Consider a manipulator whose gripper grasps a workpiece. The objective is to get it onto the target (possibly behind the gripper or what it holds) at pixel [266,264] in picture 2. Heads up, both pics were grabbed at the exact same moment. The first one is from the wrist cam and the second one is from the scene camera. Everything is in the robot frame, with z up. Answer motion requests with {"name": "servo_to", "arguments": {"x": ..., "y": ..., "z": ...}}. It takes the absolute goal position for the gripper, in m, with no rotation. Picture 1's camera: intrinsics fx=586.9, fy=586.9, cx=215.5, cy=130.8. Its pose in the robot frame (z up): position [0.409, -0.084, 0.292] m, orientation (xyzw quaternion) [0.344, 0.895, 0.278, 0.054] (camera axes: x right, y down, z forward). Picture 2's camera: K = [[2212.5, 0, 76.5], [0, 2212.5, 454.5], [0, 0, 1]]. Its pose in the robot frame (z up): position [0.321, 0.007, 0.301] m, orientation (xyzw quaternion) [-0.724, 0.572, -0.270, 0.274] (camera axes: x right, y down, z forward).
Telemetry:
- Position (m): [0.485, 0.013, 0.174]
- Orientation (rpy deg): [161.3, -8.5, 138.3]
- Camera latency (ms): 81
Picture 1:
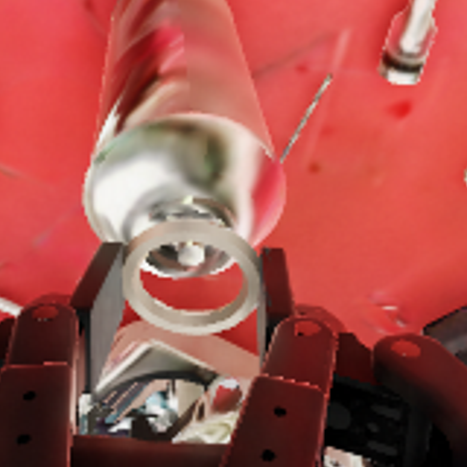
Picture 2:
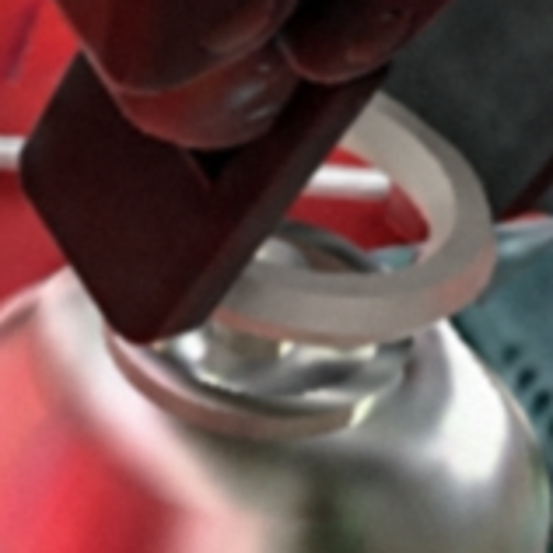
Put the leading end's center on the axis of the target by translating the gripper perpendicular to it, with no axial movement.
{"name": "servo_to", "arguments": {"x": 0.485, "y": 0.013, "z": 0.174}}
